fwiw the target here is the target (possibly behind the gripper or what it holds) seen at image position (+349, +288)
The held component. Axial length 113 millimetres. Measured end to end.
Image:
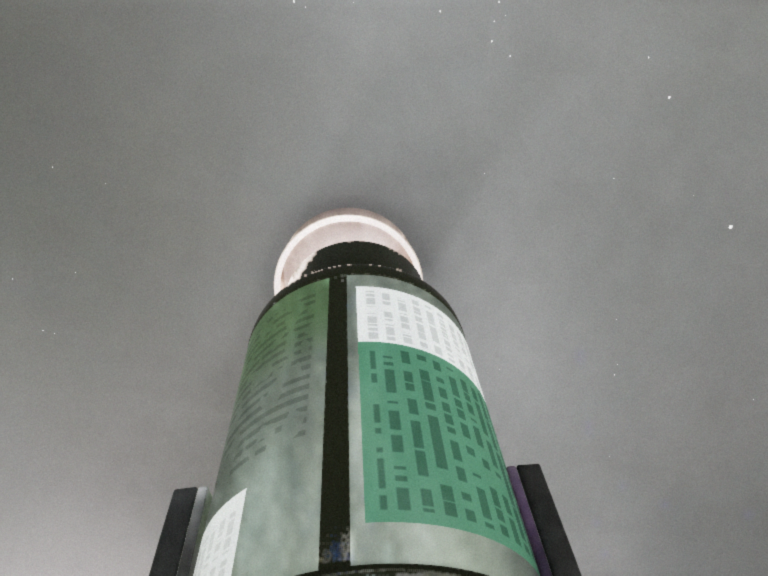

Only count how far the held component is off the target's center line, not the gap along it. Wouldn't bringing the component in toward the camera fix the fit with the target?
Yes
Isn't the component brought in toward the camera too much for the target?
No
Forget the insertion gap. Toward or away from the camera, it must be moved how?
Toward the camera
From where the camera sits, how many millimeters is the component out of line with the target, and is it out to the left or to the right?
2 mm, to the right
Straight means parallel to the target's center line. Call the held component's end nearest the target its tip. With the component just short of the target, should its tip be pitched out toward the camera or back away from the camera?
Back away from the camera
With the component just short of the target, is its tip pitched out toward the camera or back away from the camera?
Out toward the camera
